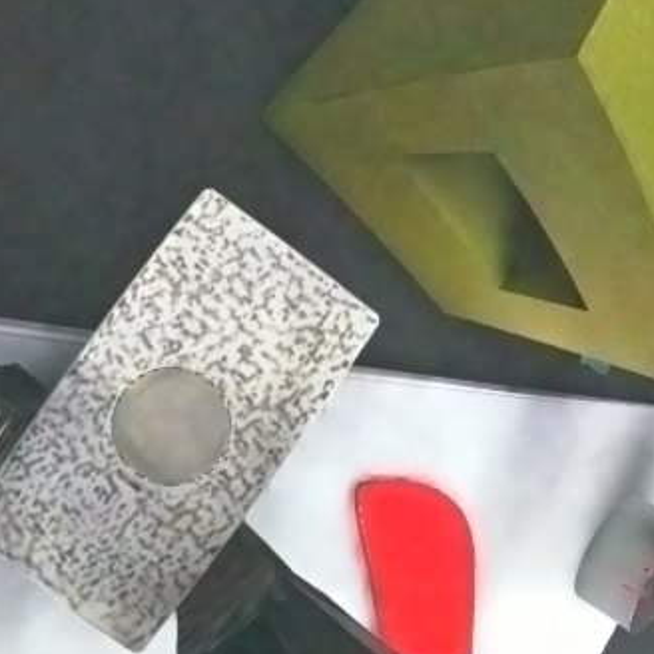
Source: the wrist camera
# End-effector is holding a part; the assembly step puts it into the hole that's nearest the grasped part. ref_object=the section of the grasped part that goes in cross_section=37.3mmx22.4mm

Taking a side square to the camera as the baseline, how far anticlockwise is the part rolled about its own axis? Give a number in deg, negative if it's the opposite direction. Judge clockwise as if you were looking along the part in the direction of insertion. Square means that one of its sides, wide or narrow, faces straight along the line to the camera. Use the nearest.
-7
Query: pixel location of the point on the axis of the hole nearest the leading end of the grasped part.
x=423, y=348
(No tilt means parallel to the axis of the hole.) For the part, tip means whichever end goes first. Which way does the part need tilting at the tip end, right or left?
Right
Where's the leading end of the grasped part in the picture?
x=281, y=262
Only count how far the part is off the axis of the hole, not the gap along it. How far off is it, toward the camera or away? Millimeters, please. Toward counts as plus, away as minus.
-11 mm
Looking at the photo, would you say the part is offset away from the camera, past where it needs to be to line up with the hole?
Yes
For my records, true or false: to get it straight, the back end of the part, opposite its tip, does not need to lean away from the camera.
False
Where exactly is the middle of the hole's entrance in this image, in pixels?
x=497, y=233
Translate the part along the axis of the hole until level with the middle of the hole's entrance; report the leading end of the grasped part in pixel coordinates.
x=355, y=162
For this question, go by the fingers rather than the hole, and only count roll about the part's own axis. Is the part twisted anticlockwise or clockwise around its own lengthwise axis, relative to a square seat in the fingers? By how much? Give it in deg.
10 degrees anticlockwise
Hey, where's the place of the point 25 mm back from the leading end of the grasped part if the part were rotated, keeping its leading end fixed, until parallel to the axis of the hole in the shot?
x=198, y=373
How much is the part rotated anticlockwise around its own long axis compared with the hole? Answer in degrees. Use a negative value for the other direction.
19
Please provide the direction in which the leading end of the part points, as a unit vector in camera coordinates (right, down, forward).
[0.56, -0.82, 0.13]
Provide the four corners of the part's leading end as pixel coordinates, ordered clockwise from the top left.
x=207, y=184, x=383, y=317, x=337, y=324, x=192, y=216
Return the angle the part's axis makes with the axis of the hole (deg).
5
